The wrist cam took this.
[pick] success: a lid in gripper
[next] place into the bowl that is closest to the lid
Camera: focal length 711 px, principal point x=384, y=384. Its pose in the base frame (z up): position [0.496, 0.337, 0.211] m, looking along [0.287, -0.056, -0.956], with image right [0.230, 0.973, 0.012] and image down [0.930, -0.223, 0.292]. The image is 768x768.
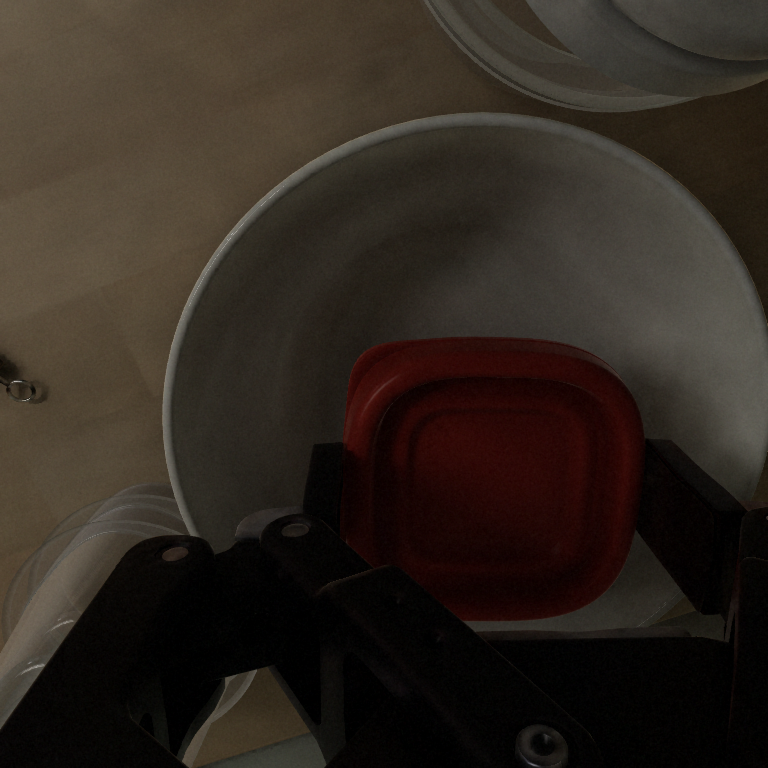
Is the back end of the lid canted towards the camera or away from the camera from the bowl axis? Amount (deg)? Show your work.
Leading end at x=481, y=471
10 mm back along its center line: x=489, y=490
If it were straight, that would be at x=488, y=489
The difference has a component of 0.9 px away from the camera
At about 4.07 px/mm, that's 0.9 / 4.07 = 0.2 mm
Its back end leans asin(0.2 / 10) = 1° that way, so its leading end points towards the camera
=> away, 1°

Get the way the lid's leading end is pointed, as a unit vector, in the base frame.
[-0.02, -0.02, -1.00]

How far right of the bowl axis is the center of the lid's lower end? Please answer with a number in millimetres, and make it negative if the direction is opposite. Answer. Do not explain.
0.4

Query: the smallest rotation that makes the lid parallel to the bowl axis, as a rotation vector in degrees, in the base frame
[1, -1, 0]

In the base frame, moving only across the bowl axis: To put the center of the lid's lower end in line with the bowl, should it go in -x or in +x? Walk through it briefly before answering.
Move right ≈ -0.4 mm, along [-0.11, 0.99, 0.00]
Move away from the camera ≈ -7.1 mm, along [0.99, 0.11, 0.00]
x: -0.4 × -0.11 + -7.1 × 0.99 = -7.0 mm
=> -x

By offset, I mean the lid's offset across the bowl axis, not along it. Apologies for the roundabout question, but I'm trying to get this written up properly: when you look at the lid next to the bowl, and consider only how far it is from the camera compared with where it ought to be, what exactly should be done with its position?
Move it closer to the camera

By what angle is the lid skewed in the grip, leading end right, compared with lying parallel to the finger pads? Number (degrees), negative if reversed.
0

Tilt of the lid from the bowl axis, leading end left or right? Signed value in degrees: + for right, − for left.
-1

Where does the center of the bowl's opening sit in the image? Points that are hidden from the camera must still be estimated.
x=469, y=440

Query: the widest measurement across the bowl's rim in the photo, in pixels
593 px

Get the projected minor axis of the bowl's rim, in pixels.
548 px

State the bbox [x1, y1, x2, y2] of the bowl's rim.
[173, 129, 761, 683]

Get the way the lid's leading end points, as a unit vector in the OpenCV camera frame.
[-0.03, -0.31, 0.95]

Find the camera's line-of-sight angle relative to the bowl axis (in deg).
23°

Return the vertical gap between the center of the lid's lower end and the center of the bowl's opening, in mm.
2.9 mm

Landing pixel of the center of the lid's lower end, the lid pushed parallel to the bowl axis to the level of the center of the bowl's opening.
x=480, y=466
